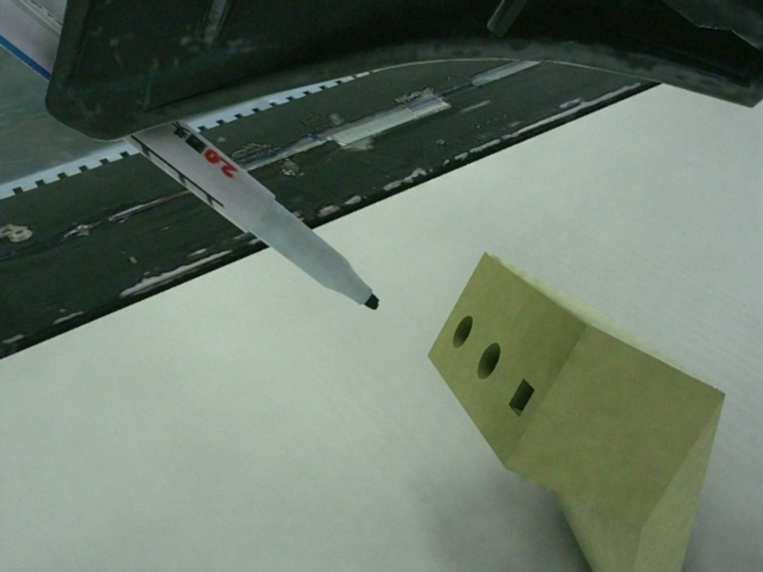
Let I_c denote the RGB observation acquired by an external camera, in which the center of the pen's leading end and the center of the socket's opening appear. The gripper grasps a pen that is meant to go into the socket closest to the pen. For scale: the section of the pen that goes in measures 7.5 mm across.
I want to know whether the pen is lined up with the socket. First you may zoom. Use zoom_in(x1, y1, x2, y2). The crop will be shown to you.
zoom_in(210, 150, 510, 450)
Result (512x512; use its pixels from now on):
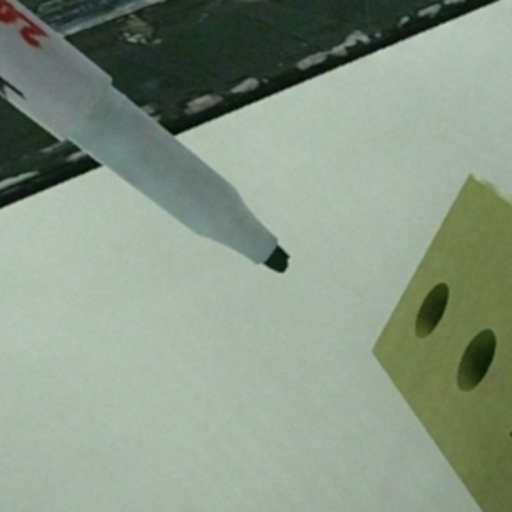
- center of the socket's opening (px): (476, 360)
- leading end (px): (290, 269)
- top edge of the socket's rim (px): (490, 329)
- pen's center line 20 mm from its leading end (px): (170, 175)
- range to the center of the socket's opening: 18.7 cm
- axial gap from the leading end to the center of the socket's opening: 29 mm
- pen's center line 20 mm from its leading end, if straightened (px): (152, 204)
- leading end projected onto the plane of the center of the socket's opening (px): (475, 357)
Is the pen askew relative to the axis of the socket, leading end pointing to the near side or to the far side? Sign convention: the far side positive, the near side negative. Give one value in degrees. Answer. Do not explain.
0
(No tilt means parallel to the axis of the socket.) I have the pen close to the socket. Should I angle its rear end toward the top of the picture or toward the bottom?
Bottom
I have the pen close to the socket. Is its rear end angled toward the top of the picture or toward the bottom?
Top
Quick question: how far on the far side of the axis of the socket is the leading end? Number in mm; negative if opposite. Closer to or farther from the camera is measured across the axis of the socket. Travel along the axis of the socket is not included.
1
